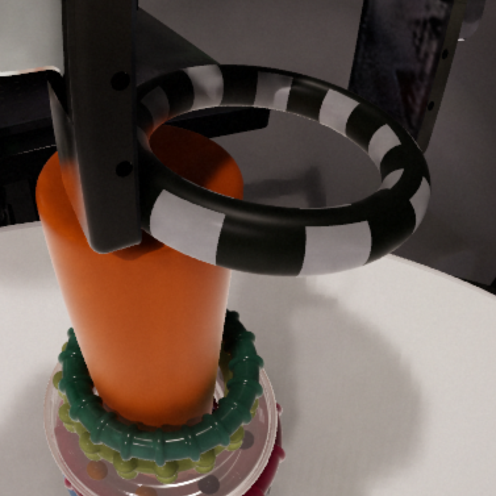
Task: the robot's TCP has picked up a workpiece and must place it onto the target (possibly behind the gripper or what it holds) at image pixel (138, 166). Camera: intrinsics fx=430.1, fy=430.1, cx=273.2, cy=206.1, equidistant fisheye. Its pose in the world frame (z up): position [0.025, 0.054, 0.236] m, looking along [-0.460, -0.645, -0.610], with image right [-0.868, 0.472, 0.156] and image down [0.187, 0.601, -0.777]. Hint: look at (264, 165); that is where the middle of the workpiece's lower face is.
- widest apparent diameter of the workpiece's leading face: 310 px
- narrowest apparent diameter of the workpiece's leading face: 179 px
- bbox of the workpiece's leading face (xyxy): [106, 98, 412, 283]
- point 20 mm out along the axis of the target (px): (138, 65)
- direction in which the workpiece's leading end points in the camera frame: [-0.17, 0.77, 0.61]
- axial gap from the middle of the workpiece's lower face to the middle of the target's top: 2.4 mm
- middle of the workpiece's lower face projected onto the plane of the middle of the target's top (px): (262, 175)
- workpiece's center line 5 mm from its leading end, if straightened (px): (268, 142)
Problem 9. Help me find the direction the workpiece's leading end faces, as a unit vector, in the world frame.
[0.01, -0.01, -1.00]
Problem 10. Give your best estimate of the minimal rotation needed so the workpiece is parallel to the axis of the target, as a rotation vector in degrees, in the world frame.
[1, 1, 0]
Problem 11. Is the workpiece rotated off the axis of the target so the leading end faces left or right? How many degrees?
left, 1 deg
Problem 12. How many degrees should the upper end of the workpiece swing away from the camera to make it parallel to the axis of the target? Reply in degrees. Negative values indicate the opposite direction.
0
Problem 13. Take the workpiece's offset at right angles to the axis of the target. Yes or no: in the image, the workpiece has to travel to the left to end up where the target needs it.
Yes
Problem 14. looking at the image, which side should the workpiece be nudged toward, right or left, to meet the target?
left
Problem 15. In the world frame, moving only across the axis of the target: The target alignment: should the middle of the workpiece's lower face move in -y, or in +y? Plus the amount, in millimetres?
-y, 9.3 mm
